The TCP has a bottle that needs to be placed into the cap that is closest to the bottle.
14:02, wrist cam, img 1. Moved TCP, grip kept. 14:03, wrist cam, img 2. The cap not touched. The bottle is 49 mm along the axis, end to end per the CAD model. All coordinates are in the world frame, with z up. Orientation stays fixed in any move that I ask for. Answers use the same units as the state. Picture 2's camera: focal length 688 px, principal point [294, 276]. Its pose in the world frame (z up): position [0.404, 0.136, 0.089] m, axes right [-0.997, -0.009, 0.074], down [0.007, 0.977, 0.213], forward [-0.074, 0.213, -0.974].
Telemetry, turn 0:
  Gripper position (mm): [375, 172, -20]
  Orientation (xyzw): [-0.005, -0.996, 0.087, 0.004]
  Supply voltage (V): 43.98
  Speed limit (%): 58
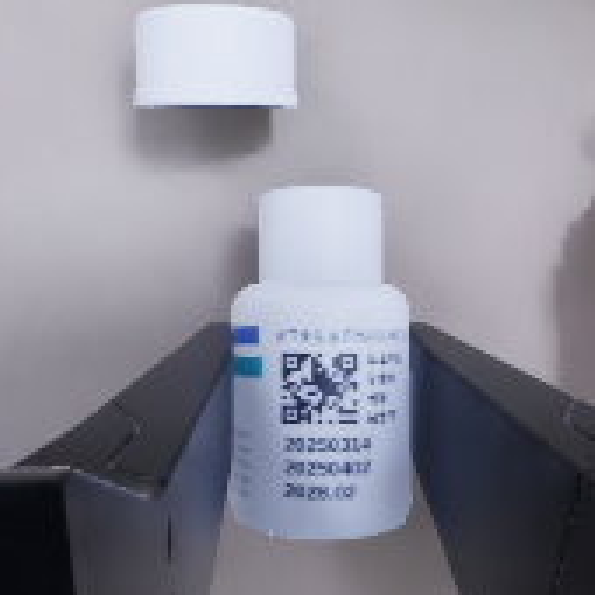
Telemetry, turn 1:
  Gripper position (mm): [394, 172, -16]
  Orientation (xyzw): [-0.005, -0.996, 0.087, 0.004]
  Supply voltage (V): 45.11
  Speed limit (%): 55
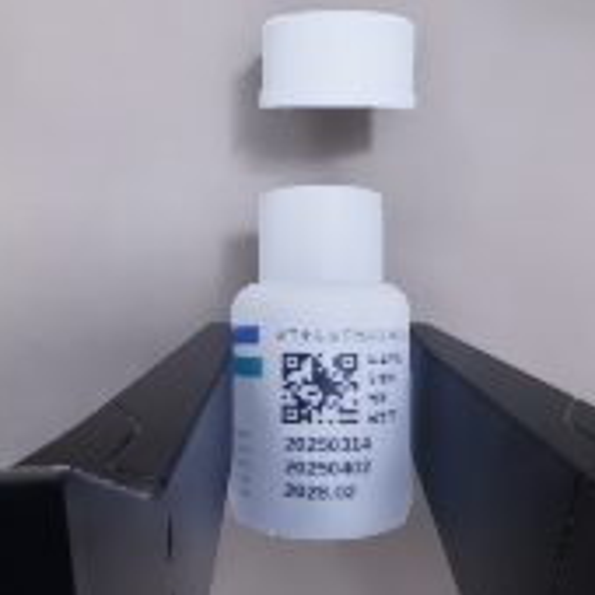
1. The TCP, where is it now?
[394, 172, -16]
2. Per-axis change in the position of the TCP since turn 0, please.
[19, 0, 4]
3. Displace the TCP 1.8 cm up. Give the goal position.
[394, 172, 2]
